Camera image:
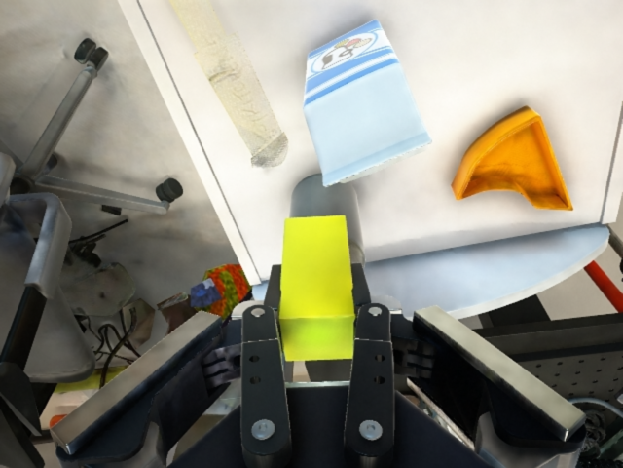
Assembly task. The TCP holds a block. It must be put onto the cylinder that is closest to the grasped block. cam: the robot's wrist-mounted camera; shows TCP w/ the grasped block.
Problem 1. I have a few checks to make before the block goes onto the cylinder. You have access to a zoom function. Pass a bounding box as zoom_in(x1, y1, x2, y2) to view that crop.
zoom_in(170, 110, 460, 400)
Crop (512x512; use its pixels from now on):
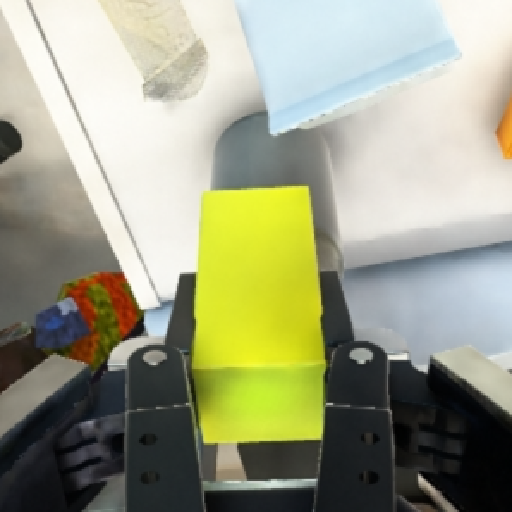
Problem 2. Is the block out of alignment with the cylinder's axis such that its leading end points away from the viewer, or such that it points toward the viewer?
toward
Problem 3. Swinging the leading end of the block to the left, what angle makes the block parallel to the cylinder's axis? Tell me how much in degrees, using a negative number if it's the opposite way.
-1
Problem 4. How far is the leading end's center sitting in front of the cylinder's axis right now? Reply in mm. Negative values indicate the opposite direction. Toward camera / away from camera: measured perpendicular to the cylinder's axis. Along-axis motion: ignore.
19
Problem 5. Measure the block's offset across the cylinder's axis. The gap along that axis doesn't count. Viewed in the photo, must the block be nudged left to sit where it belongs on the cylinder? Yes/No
No
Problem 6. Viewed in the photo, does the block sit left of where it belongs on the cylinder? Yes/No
Yes
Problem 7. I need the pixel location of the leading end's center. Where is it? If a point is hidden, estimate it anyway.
(257, 226)
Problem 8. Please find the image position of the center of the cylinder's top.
(272, 270)
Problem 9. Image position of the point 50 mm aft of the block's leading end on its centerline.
(261, 367)
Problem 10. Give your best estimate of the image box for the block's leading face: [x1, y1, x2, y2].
[201, 184, 309, 265]
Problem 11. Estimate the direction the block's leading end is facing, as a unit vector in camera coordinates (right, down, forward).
[-0.01, -0.66, 0.75]
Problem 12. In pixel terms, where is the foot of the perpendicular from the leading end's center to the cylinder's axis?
(272, 277)
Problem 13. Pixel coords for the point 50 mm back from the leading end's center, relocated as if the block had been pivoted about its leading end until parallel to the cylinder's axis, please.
(256, 359)
